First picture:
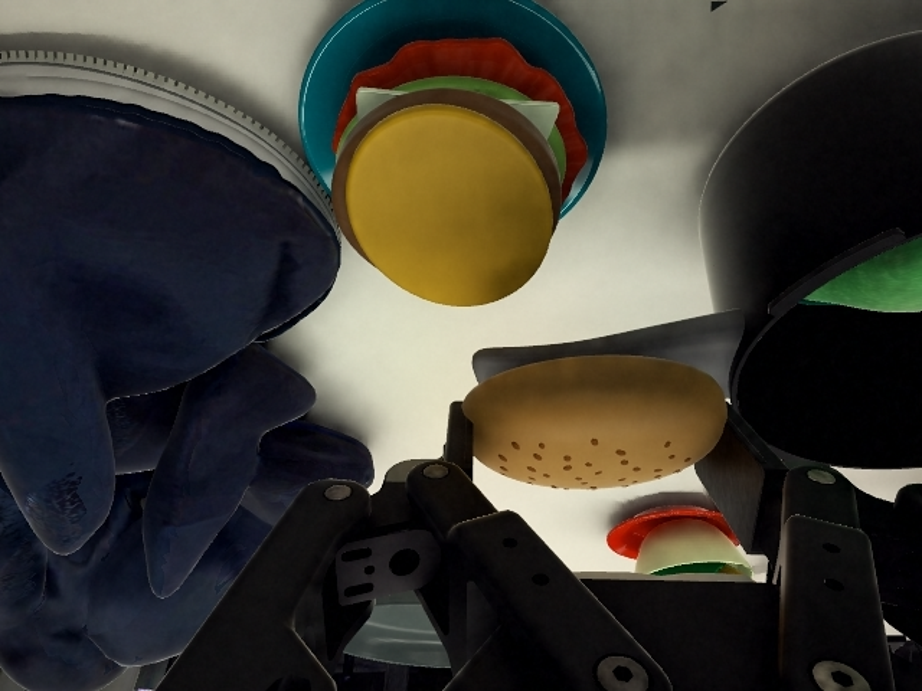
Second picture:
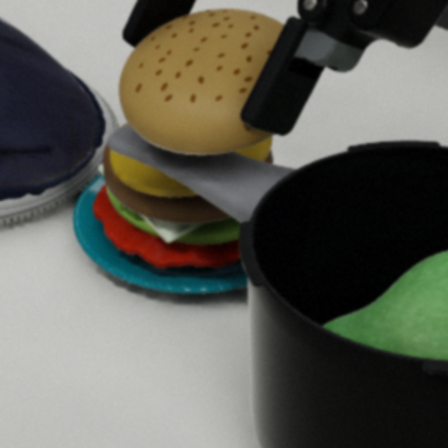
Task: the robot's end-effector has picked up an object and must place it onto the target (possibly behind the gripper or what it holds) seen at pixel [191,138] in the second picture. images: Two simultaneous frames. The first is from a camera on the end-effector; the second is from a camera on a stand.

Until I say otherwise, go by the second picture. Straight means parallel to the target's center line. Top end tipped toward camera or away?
toward
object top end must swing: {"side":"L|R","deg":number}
{"side":"R","deg":9}
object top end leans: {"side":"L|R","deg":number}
{"side":"L","deg":9}
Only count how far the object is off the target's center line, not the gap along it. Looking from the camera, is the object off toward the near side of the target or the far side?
Near side
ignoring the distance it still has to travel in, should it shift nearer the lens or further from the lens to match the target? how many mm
further from the lens, 42.5 mm
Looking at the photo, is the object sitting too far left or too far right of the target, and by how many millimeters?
Too far right, 9.0 mm
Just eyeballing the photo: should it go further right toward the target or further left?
It should go further left.
